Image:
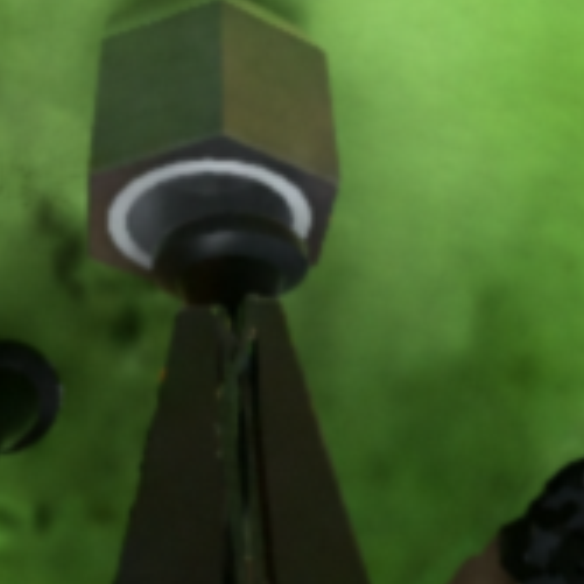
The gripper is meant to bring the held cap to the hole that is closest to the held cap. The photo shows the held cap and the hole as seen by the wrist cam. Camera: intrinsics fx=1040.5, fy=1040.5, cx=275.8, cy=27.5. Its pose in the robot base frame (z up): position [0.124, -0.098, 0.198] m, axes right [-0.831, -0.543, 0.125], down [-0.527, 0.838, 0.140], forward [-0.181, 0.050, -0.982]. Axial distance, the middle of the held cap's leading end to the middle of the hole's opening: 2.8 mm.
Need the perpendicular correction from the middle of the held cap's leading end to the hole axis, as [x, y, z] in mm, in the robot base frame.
[1.7, 1.0, 0.0]

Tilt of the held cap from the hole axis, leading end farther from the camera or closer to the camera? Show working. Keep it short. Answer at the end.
Leading end at (229, 247)
10 mm back along its center line: (232, 341)
If it were straight, that would be at (231, 336)
The difference has a component of 5.0 px farther from the camera
At about 5.37 px/mm, that's 5.0 / 5.37 = 0.9 mm
Its tail end leans asin(0.9 / 10) = 5° that way, so its leading end points closer to the camera
Answer: closer

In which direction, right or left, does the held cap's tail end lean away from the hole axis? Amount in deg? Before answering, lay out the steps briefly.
Leading end at (229, 247)
10 mm back along its center line: (232, 341)
If it were straight, that would be at (231, 336)
The difference has a component of 1.1 px right
At about 10.5 px/mm, that's 1.1 / 10.5 = 0.1 mm
Its tail end leans asin(0.1 / 10) = 1° that way, so its leading end points left
Answer: 1 deg right

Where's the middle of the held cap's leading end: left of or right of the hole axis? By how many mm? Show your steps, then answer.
Leading end at (229, 247), hole at (210, 223)
Gap along the axis ≈ 2.8 mm
Pushed straight in, it lands at (229, 224)
Its miss has a component of 19.1 px right
Scale that way ≈ 9.65 px/mm
Offset = 19.1 / 9.65 = 2.0 mm
Answer: 2.0 mm right

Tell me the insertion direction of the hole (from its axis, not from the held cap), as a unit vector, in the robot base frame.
[0.27, -0.52, -0.81]
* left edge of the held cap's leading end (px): (151, 249)
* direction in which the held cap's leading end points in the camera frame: [-0.05, -0.76, 0.65]
